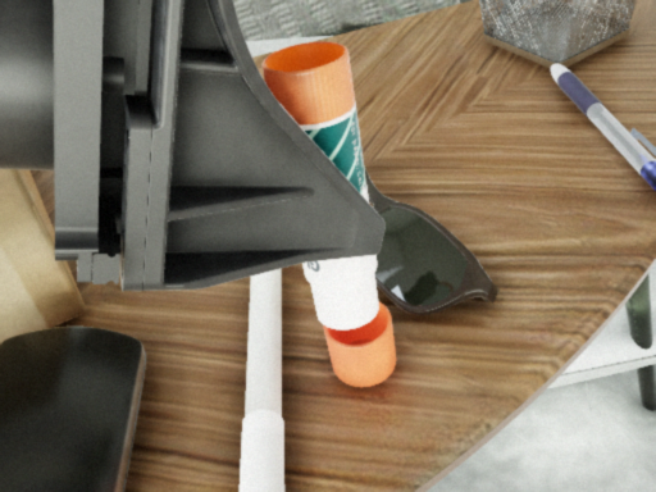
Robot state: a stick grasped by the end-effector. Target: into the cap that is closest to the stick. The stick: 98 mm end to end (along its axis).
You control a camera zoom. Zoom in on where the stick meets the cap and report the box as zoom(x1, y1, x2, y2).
zoom(180, 70, 530, 420)
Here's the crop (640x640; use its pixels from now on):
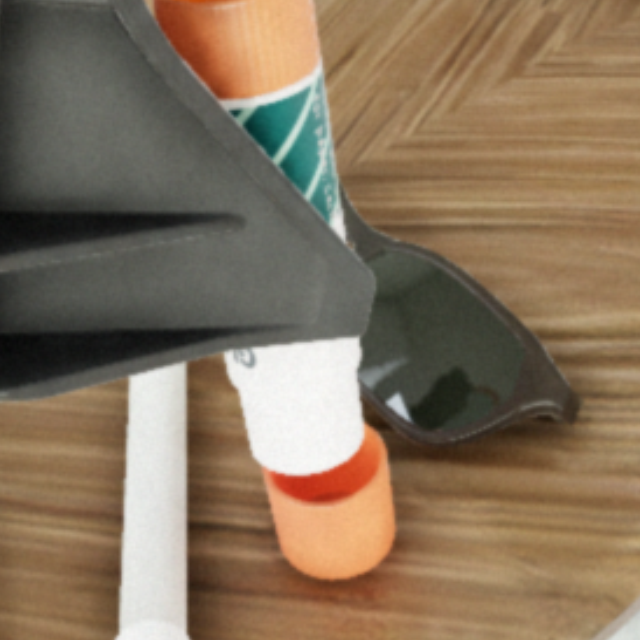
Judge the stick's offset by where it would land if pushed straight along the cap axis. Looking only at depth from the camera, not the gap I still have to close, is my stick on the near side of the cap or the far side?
It's on the near side.
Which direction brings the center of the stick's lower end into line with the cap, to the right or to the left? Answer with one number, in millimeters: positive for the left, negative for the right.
-2.7
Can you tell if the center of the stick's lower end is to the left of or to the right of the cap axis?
left
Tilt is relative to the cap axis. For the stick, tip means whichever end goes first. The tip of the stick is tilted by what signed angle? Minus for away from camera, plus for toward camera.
+7°
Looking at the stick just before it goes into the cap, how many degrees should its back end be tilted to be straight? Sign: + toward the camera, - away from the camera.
+7°
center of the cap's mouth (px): [324, 459]
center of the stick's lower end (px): [307, 437]
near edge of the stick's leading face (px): [313, 473]
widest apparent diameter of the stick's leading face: 114 px
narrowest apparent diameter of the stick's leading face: 71 px
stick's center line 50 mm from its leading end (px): [271, 225]
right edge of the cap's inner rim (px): [380, 449]
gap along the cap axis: 10.7 mm
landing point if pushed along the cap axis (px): [313, 472]
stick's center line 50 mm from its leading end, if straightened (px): [271, 244]
